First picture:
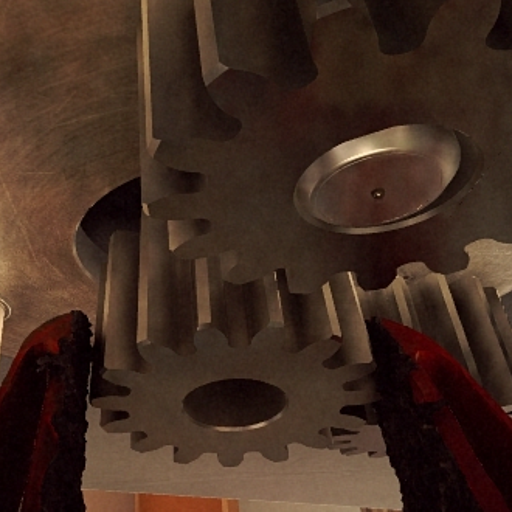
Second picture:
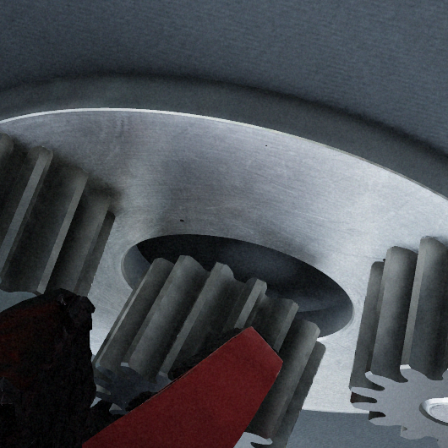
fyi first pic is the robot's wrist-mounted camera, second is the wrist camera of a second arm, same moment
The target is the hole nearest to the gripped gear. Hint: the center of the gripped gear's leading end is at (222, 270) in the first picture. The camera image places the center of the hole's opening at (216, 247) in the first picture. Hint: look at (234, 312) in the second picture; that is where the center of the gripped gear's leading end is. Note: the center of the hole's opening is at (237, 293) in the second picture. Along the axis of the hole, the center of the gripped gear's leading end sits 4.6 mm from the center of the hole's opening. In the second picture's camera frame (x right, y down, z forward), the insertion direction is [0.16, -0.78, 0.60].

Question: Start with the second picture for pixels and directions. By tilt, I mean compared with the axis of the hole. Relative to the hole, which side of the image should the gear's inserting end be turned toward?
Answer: Left
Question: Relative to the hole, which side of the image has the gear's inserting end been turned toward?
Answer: Right
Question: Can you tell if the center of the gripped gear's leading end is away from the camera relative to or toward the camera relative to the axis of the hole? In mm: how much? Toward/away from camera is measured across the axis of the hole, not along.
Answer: toward, 0.4 mm
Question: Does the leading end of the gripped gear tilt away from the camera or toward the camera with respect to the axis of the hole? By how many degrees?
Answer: away, 1.1 deg
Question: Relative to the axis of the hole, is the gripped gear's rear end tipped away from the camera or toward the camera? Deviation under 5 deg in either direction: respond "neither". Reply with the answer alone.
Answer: neither
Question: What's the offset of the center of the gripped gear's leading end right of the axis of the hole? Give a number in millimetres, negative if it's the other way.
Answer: 0.5
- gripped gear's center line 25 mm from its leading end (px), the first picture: (234, 405)
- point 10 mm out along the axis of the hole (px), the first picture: (222, 298)
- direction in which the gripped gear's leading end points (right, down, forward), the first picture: [0.00, -0.68, 0.74]
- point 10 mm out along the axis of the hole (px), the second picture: (225, 336)
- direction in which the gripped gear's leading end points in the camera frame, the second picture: [0.34, -0.71, 0.62]
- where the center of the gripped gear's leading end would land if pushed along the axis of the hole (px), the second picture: (239, 293)
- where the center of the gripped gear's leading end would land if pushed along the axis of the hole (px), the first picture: (219, 248)
